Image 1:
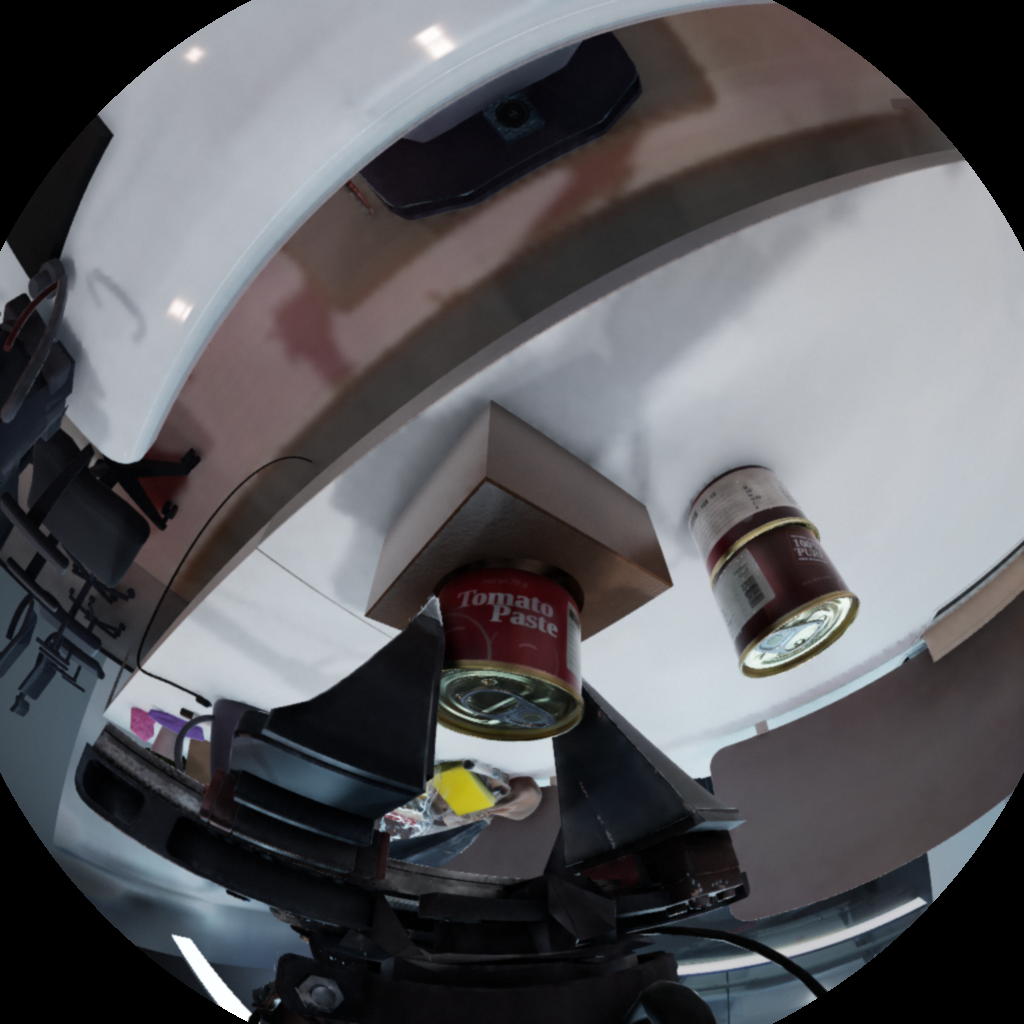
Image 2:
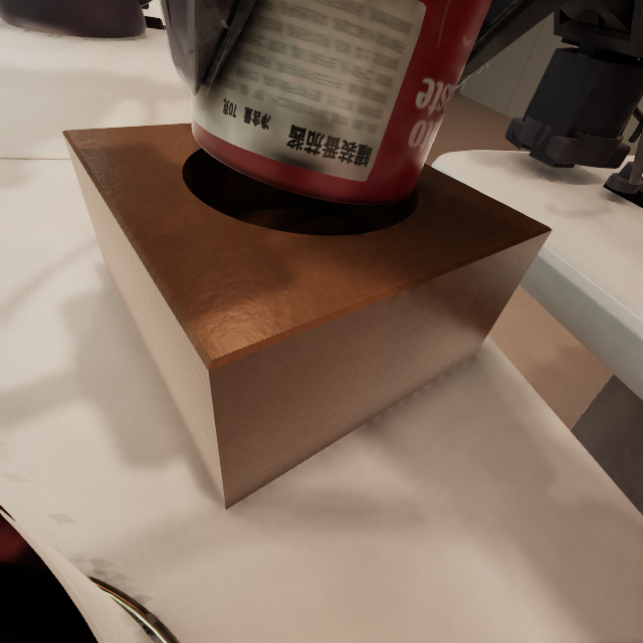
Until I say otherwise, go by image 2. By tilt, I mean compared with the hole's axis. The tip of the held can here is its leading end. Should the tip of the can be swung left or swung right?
It should be swung right.
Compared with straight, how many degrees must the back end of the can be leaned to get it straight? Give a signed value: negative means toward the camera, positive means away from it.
-4°
